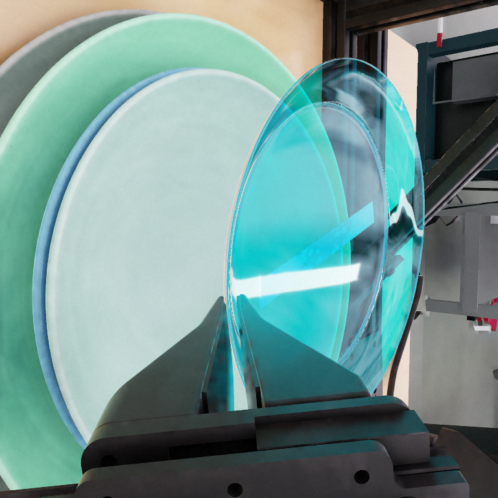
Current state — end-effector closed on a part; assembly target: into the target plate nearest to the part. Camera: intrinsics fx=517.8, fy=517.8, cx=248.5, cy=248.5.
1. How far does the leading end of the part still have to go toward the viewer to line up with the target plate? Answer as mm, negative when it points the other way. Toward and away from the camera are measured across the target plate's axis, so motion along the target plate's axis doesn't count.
6.4

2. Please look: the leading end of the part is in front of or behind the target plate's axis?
behind

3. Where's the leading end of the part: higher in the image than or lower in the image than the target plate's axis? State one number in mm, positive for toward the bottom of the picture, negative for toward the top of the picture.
-17.7

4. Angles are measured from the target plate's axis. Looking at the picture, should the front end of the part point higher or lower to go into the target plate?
lower

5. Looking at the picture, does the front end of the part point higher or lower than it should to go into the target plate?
higher
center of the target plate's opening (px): (238, 280)
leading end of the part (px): (322, 248)
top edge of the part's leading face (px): (343, 105)
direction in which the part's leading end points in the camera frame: [-0.77, -0.12, 0.63]
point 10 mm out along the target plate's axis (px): (254, 282)
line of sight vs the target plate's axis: 50°
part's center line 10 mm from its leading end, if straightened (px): (342, 249)
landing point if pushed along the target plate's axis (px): (249, 245)
